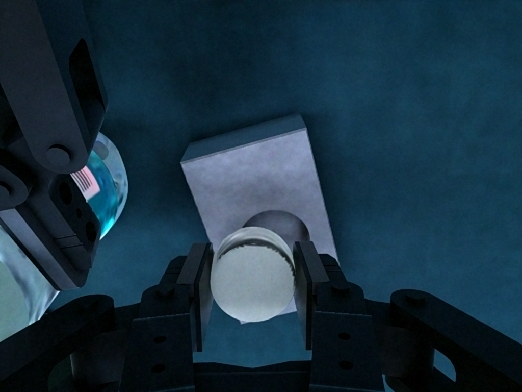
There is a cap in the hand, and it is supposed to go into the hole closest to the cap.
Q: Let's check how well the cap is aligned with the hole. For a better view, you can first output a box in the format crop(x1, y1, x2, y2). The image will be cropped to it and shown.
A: crop(140, 120, 340, 320)
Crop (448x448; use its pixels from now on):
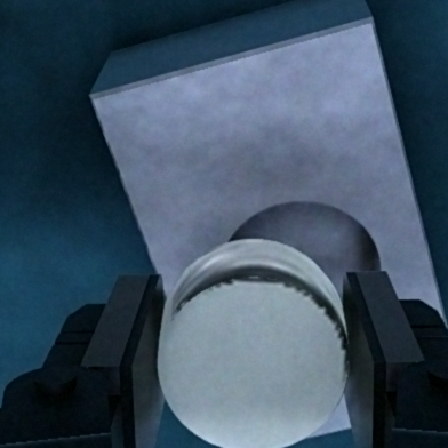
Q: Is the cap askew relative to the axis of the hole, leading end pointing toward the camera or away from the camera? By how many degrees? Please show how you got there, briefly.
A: Leading end at x=253, y=320
10 mm back along its center line: x=253, y=344
If it were straight, that would be at x=253, y=353
The difference has a component of 8.7 px toward the camera
At about 5.18 px/mm, that's 8.7 / 5.18 = 1.7 mm
Its rear end leans asin(1.7 / 10) = 10° that way, so its leading end points away from the camera
Answer: Away, 10°
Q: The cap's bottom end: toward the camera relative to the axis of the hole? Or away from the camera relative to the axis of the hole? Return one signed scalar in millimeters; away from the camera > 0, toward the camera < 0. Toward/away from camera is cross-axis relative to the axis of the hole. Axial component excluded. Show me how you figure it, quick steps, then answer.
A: Leading end at x=253, y=320, hole at x=300, y=274
Gap along the axis ≈ 29.9 mm
Pushed straight in, it lands at x=253, y=241
Its miss has a component of 34.7 px toward the camera
Scale that way ≈ 4.33 px/mm
Offset = 34.7 / 4.33 = 8.0 mm
Answer: -8.0
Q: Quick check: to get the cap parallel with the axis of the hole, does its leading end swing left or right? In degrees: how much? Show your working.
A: Leading end at x=253, y=320
10 mm back along its center line: x=253, y=344
If it were straight, that would be at x=253, y=353
The difference has a component of 1.1 px right
At about 6.11 px/mm, that's 1.1 / 6.11 = 0.2 mm
Its rear end leans asin(0.2 / 10) = 1° that way, so its leading end points left
Answer: Right, 1°
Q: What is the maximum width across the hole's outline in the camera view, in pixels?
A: 161 px
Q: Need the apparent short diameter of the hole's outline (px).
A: 141 px
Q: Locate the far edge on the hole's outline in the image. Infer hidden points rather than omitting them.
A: x=302, y=342
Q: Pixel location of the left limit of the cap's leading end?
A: x=166, y=324
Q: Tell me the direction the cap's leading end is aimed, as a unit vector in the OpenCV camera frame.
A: [-0.02, -0.23, 0.97]
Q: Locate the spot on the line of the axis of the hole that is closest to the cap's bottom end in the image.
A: x=307, y=357
